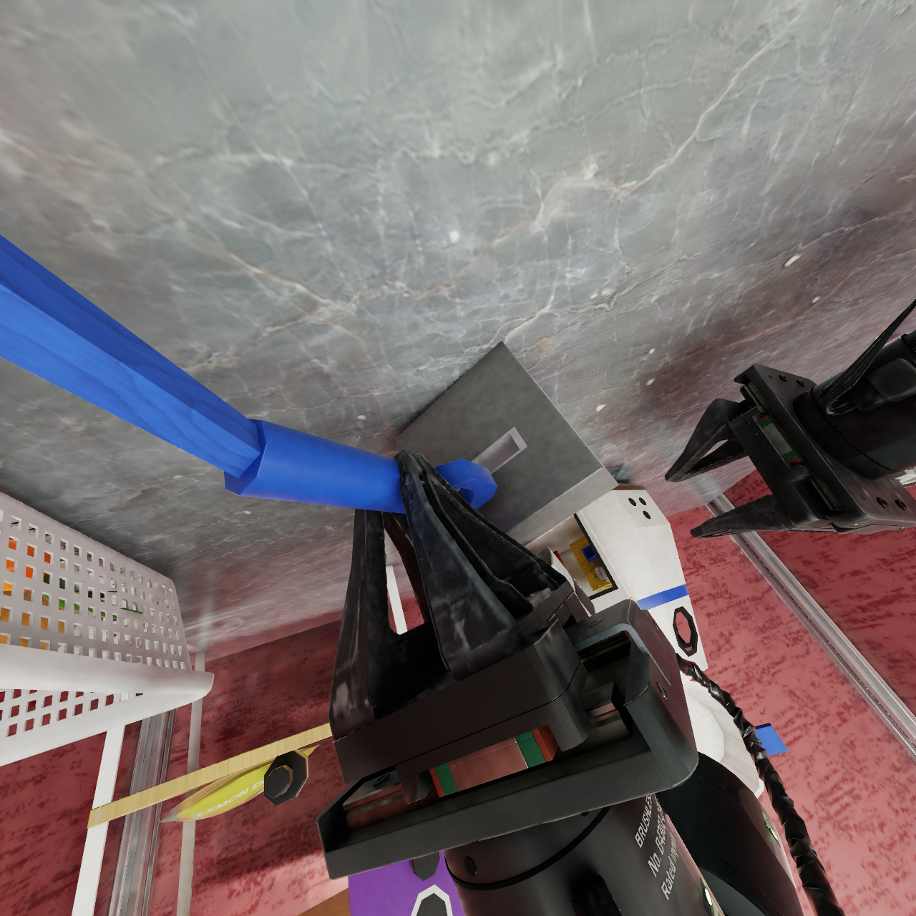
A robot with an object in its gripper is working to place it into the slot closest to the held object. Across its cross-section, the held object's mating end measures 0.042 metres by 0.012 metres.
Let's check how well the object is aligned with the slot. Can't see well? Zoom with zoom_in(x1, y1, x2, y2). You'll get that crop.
zoom_in(60, 250, 560, 750)
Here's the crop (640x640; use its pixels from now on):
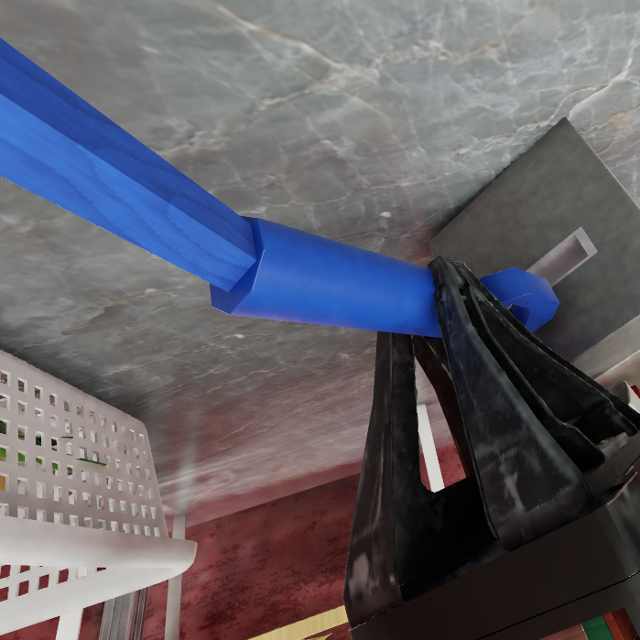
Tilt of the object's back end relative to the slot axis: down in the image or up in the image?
Down
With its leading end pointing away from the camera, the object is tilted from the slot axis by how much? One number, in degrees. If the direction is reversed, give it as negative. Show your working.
Leading end at (525, 322)
50 mm back along its center line: (449, 306)
If it were straight, that would be at (444, 292)
The difference has a component of 10.4 px toward the camera
At about 2.04 px/mm, that's 10.4 / 2.04 = 5.1 mm
Its back end leans asin(5.1 / 50) = 6° that way, so its leading end points away from the camera
Answer: 6
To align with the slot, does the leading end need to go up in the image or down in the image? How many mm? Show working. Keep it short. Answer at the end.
Leading end at (525, 322), slot at (544, 274)
Gap along the axis ≈ 5.5 mm
Pushed straight in, it lands at (531, 324)
Its miss has a component of 50.7 px down in the image
Scale that way ≈ 2.24 px/mm
Offset = 50.7 / 2.24 = 22.6 mm
Answer: Up, 22.6 mm
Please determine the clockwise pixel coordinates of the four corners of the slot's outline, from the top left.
(504, 290), (574, 234), (588, 255), (514, 312)
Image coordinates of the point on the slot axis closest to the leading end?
(537, 270)
